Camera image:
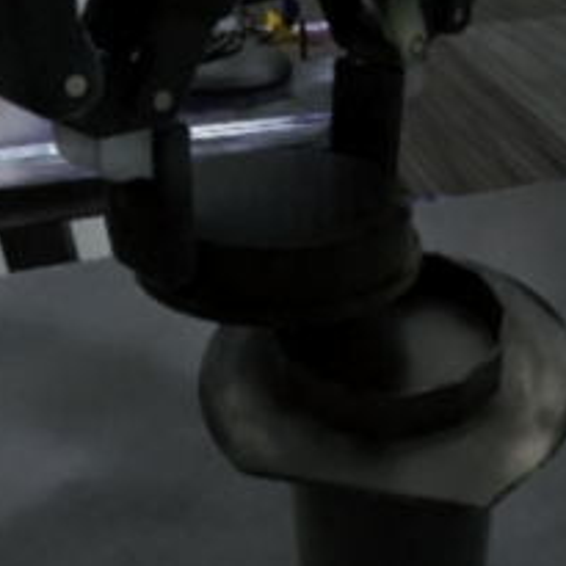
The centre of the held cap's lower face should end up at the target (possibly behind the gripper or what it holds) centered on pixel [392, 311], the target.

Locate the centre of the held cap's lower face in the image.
(280, 254)
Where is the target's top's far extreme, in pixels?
(383, 245)
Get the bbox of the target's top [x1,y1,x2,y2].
[273, 245, 510, 397]
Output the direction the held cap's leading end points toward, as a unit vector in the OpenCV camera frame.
[-0.07, 0.92, 0.39]
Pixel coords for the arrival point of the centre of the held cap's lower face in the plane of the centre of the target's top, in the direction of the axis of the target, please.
(284, 296)
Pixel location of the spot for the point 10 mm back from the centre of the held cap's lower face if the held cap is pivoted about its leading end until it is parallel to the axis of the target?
(277, 222)
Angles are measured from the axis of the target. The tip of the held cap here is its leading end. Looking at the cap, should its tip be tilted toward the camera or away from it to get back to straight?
away
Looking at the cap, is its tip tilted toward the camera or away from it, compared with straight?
toward
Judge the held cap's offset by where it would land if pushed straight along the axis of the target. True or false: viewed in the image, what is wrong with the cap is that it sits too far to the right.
False
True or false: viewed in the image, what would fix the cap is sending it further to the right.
True
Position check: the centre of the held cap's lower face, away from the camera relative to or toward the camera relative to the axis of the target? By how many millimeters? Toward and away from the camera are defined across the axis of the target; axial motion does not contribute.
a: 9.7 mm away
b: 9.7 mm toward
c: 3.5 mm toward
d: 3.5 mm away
a
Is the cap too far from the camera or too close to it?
Too far from the camera, by 9.7 mm.
